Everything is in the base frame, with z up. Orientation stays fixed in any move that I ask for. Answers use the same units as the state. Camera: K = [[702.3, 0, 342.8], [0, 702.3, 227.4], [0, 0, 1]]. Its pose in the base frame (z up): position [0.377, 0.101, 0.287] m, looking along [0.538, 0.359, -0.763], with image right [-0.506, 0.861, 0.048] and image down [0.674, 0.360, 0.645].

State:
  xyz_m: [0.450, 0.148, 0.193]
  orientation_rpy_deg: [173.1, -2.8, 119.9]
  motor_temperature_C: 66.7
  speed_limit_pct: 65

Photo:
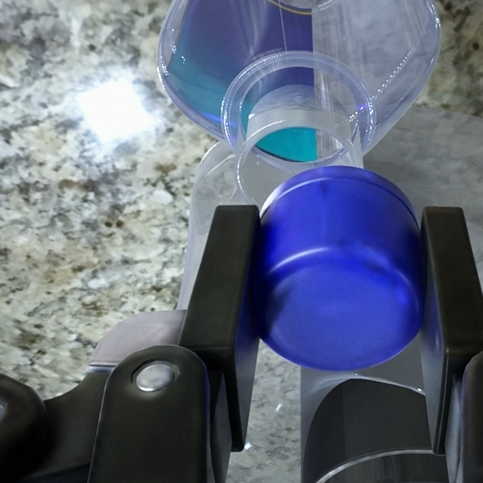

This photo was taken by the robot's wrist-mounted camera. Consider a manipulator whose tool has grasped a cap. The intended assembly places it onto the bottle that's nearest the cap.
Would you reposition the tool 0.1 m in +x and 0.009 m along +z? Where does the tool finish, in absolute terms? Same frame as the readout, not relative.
[0.550, 0.148, 0.202]

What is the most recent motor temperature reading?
66.7 C
